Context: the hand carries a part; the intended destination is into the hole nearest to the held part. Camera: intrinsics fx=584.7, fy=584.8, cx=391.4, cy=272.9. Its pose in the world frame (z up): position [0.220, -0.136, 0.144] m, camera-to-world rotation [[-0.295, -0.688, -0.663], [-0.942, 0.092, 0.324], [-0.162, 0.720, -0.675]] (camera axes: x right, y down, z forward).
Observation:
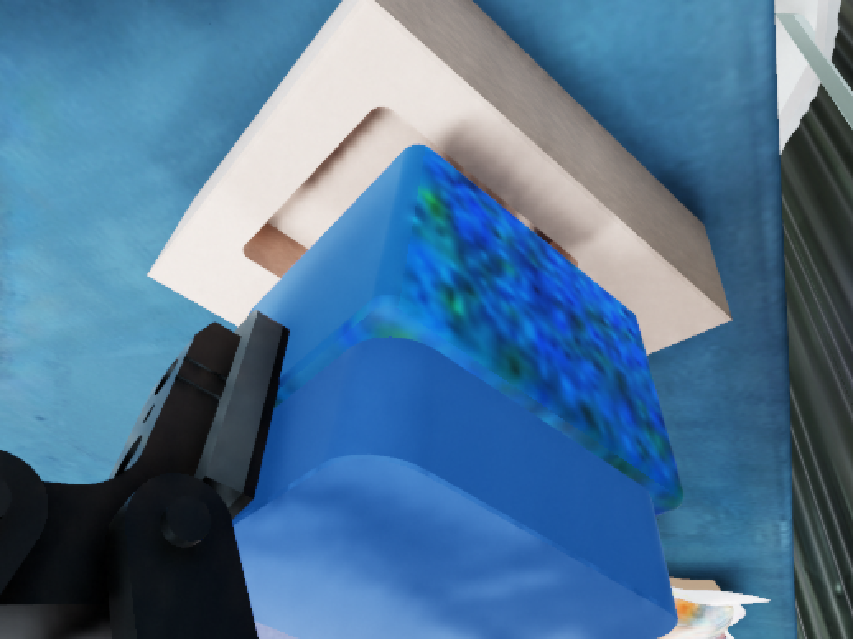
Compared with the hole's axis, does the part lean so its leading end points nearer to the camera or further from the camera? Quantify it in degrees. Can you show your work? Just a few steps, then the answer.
If it were straight, the part would be seen about 51° from end-on
It's seen about 45° from end-on
Its rear end leans 51 - 45 = 6° nearer to the camera, so its leading end points further from the camera
Final answer: 6° further
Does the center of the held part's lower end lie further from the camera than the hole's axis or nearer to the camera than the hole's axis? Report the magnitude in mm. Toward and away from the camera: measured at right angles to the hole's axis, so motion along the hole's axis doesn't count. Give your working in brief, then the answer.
Leading end at [432, 317], hole at [401, 258]
Gap along the axis ≈ 22.6 mm
Pushed straight in, it lands at [442, 249]
Its miss has a component of 16.7 px nearer to the camera
Scale that way ≈ 2.73 px/mm
Offset = 16.7 / 2.73 = 6.1 mm
Final answer: 6.1 mm nearer
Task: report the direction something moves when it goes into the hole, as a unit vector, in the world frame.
[0.00, 0.00, -1.00]
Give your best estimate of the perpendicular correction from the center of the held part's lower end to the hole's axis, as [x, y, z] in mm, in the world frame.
[-1.8, 11.7, 0.0]
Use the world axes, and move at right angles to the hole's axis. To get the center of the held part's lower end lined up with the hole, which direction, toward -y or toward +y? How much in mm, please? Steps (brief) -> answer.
Move to the right ≈ -10.1 mm, along [-0.38, -0.92, 0.00]
Move further from the camera ≈ 6.1 mm, along [-0.92, 0.38, 0.00]
y: -10.1 × -0.92 + 6.1 × 0.38 = 11.6 mm
Final answer: 11.6 mm +y
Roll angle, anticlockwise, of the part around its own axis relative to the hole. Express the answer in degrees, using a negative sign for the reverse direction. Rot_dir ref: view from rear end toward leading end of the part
1
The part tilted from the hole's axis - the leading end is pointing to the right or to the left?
left
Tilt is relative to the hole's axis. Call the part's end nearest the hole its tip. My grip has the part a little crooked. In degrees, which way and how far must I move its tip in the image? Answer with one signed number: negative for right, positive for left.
-2°
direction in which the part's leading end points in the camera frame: [0.12, -0.65, 0.75]
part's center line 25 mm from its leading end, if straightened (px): [418, 414]
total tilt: 7°
